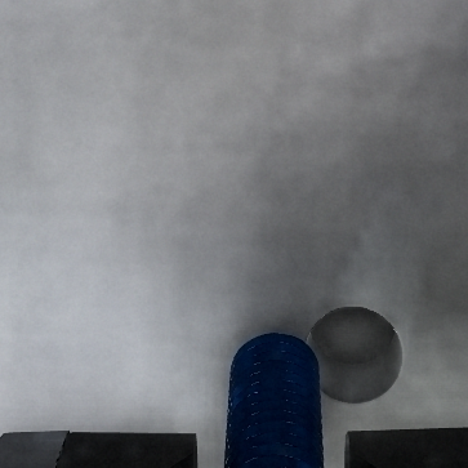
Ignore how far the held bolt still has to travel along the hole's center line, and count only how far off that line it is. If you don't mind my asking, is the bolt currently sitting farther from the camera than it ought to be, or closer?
farther
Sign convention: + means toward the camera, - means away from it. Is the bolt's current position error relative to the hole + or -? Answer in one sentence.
The error is -.
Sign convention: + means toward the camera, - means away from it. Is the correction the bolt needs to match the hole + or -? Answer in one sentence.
The correction is +.
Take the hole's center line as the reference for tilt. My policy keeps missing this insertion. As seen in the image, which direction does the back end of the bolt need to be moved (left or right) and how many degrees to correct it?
Left, 3.6 degrees
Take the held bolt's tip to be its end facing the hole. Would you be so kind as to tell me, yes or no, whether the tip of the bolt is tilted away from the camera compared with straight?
No
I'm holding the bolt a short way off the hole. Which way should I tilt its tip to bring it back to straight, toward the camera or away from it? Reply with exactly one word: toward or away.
away
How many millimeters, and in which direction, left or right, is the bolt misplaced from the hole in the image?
7.2 mm, left
